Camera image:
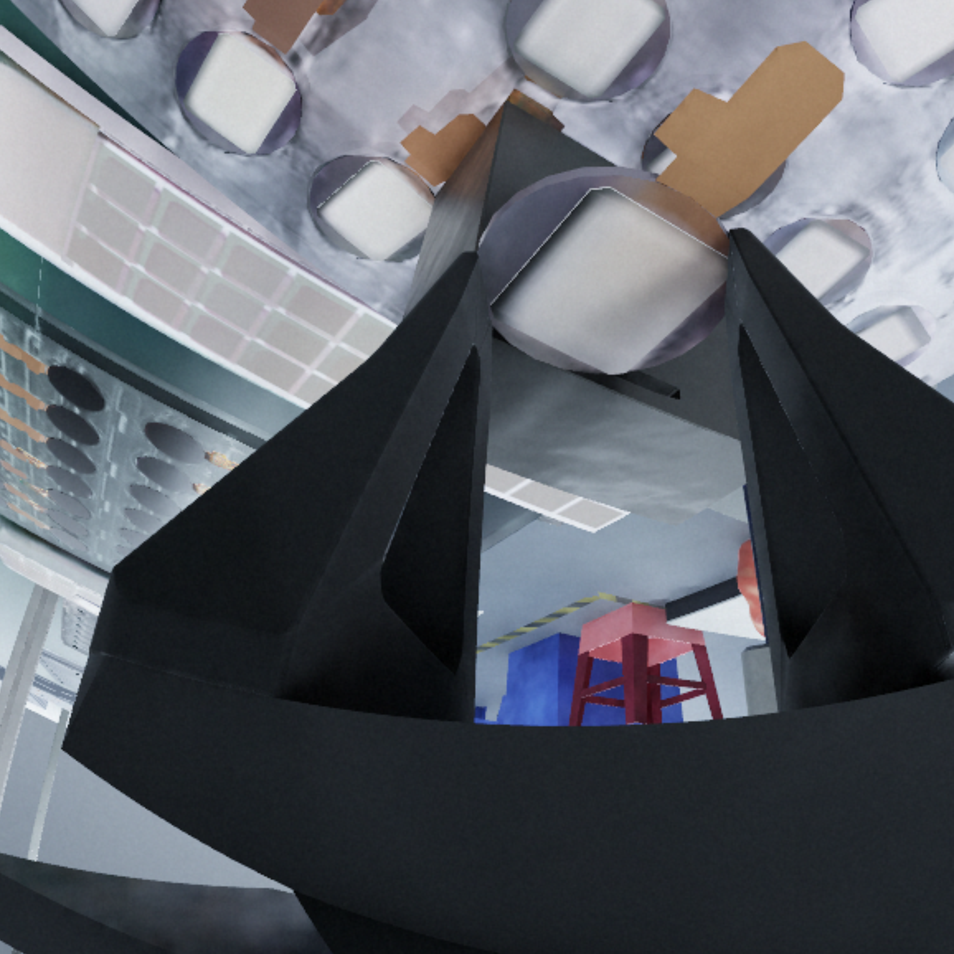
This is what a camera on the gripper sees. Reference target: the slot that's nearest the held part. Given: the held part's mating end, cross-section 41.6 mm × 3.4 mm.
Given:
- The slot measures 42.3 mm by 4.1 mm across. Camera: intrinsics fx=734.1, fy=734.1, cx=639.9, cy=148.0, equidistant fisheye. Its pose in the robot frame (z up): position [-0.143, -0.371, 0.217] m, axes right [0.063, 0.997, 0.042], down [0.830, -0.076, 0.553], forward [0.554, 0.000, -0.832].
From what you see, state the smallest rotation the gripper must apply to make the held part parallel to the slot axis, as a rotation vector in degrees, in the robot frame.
[1, 1, -2]
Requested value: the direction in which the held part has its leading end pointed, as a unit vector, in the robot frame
[0.77, -0.63, 0.02]
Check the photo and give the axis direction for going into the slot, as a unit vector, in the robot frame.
[0.75, -0.66, 0.00]
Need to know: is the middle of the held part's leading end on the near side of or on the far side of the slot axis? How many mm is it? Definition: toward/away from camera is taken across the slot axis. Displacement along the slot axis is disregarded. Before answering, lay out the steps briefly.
Leading end at x=538, y=355, slot at x=599, y=360
Gap along the axis ≈ 6.7 mm
Pushed straight in, it lands at x=518, y=374
Its miss has a component of 67.7 px to the near side
Scale that way ≈ 3.44 px/mm
Offset = 67.7 / 3.44 = 19.7 mm
Answer: 19.7 mm to the near side
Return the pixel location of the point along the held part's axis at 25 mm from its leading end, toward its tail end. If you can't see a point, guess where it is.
x=620, y=267
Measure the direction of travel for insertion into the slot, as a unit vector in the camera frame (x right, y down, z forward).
[-0.61, 0.67, 0.42]
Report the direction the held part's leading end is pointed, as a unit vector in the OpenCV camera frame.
[-0.58, 0.70, 0.41]
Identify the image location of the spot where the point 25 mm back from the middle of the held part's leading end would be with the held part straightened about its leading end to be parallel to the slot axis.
x=624, y=271
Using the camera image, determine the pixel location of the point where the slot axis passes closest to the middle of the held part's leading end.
x=619, y=342
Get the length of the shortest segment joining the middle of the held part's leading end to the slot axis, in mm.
21.4
